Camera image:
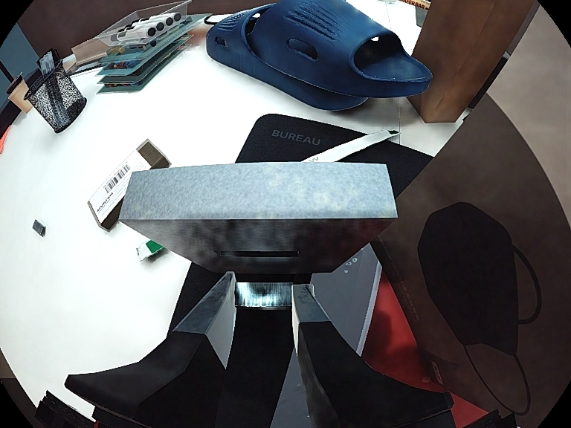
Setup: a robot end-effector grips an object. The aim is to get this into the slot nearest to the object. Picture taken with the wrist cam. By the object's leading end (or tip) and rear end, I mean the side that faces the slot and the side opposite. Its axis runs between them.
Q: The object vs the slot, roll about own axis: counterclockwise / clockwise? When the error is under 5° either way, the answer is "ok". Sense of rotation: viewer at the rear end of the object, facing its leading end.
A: ok
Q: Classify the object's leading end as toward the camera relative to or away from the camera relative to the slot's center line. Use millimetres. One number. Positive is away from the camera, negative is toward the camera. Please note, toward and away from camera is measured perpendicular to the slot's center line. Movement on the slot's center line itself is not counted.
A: +20.9
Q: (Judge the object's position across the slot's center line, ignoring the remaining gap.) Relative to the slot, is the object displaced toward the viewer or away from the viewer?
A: Away from the viewer
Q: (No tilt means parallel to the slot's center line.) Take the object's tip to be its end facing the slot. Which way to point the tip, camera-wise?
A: Toward the camera.
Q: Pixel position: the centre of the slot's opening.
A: (256, 254)
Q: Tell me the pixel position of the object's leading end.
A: (262, 283)
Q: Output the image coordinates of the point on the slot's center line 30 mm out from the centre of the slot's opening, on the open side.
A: (255, 327)
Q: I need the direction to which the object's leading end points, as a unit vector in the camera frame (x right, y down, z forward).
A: [-0.01, -0.81, 0.58]
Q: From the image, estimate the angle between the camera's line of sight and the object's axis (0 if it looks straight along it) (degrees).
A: 72°
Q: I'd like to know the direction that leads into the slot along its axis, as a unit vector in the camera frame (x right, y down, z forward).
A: [0.00, -0.92, 0.38]
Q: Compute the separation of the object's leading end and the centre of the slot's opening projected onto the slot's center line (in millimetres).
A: 10.2 mm
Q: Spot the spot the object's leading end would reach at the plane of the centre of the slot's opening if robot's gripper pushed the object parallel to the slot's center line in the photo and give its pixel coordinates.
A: (262, 263)
